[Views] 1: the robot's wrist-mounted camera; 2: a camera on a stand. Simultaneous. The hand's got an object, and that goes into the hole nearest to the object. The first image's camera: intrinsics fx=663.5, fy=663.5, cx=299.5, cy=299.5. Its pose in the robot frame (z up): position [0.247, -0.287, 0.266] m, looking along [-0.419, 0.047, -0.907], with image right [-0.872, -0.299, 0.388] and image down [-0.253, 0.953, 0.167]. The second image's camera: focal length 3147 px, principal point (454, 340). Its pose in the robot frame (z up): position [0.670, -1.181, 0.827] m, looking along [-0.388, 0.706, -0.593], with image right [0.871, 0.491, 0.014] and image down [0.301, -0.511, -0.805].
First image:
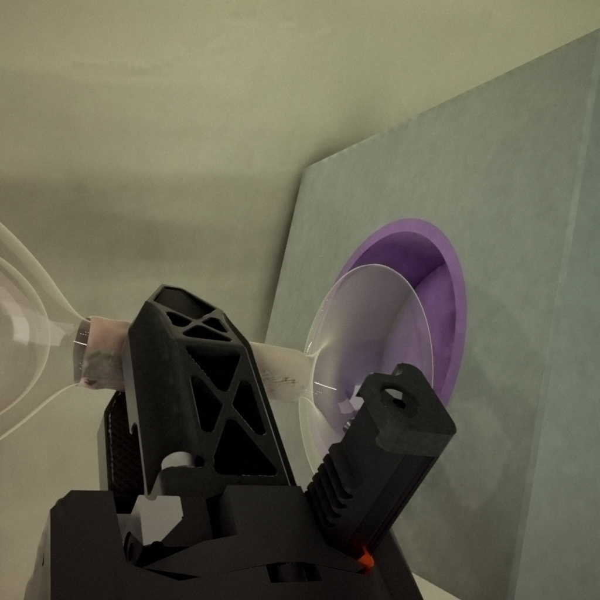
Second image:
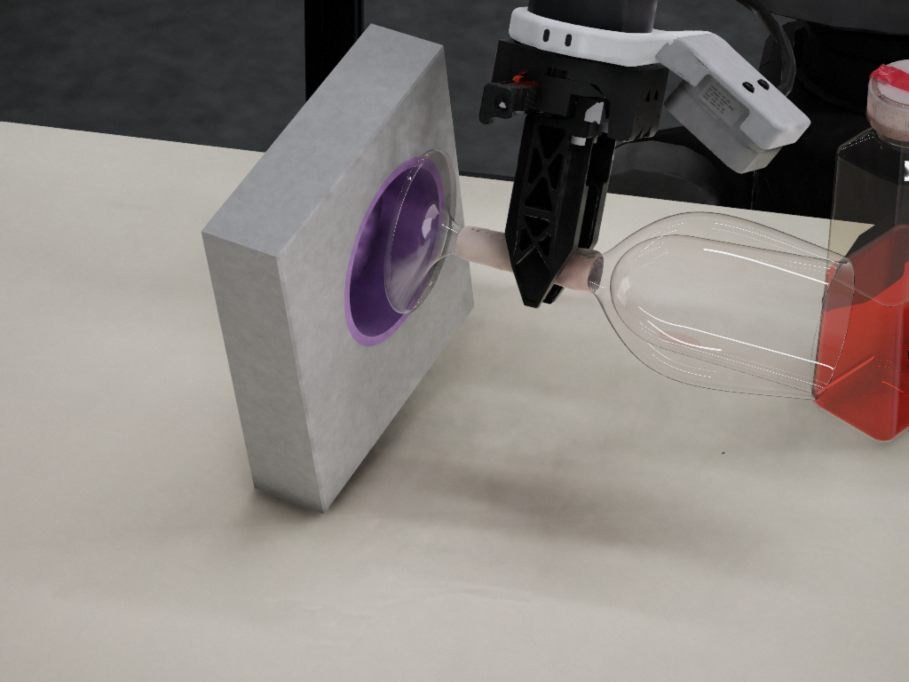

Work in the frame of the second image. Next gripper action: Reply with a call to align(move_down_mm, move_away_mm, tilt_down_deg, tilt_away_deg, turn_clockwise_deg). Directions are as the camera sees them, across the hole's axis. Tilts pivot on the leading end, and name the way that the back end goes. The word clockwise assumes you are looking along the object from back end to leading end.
align(11.0, -4.3, 5, -4, 0)
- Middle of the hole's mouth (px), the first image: (373, 347)
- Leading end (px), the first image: (359, 382)
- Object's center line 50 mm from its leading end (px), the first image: (192, 364)
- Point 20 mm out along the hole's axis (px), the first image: (316, 332)
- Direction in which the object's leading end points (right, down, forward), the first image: [0.89, 0.15, 0.43]
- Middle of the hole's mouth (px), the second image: (395, 252)
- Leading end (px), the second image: (418, 231)
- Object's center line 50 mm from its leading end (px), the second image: (531, 257)
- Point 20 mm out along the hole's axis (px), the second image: (438, 266)
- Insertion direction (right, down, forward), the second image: [-0.87, -0.30, 0.39]
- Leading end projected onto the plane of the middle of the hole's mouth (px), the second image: (408, 227)
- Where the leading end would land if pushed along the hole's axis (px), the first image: (373, 385)
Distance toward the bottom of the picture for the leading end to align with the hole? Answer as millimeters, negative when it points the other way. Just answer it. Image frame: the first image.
-10.9
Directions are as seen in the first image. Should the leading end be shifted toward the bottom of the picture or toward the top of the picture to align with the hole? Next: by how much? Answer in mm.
Up, 10.9 mm
